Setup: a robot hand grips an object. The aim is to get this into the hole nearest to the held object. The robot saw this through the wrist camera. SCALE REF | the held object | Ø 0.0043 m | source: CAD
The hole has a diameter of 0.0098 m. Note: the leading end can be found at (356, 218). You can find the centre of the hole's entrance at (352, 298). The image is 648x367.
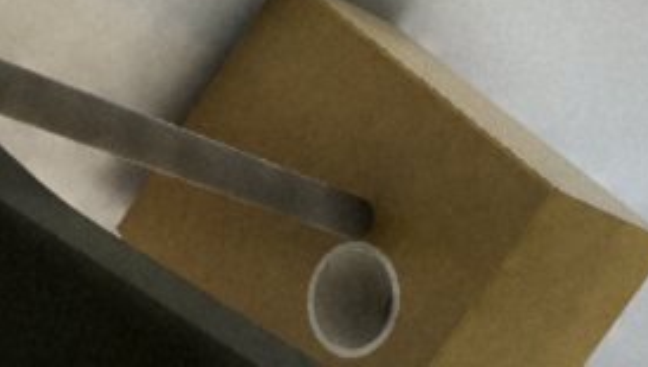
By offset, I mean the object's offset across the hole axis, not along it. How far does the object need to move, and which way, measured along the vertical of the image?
8 mm toward the bottom
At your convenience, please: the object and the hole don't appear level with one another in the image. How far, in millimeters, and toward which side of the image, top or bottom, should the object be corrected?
Toward the bottom, 8 mm
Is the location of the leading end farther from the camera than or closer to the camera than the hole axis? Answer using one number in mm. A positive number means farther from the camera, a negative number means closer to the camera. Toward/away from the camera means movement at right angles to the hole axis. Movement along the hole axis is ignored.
2
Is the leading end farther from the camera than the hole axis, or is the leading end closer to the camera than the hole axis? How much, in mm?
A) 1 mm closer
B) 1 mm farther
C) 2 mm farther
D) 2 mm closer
C
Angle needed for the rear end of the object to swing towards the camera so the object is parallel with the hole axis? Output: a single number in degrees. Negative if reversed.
-1
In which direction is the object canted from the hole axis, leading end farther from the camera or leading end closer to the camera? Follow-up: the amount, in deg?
1 degree farther
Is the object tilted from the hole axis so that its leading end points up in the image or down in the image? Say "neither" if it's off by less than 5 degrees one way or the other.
neither
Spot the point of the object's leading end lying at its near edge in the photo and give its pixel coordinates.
(373, 223)
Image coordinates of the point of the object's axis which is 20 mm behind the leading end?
(228, 170)
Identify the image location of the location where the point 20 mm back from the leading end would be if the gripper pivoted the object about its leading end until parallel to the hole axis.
(225, 169)
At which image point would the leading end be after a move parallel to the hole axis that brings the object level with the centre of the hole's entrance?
(359, 219)
